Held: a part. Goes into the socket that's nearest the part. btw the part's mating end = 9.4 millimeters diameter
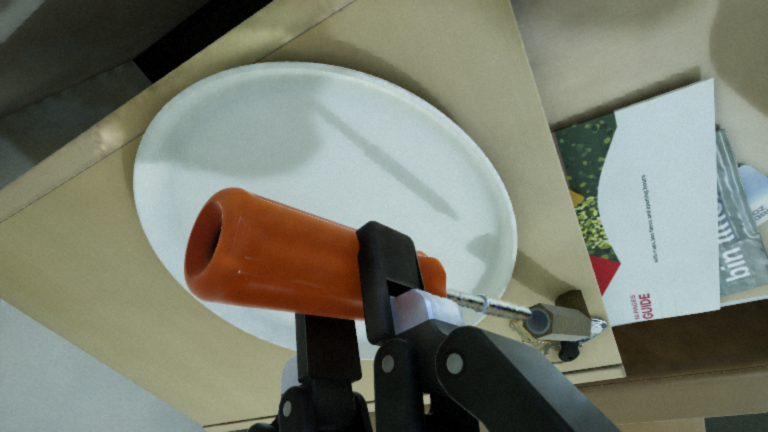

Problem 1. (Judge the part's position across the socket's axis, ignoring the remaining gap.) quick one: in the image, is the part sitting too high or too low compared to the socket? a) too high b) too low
a

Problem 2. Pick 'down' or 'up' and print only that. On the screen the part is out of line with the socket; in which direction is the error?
up

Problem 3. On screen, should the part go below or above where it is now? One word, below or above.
below

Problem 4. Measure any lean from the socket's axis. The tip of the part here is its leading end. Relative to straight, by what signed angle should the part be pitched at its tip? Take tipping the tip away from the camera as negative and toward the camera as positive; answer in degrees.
+3°

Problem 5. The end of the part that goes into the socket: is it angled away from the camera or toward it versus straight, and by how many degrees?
Away from the camera, 3°

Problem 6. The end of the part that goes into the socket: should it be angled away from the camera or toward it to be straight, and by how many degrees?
Toward the camera, 3°

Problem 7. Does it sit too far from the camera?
No.

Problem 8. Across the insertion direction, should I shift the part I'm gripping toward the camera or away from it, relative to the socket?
I should shift it away from the camera.

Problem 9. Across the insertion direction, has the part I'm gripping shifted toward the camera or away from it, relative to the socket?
It has shifted toward the camera.

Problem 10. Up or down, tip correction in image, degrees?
Up 2°

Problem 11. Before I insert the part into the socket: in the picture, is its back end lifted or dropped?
Lifted
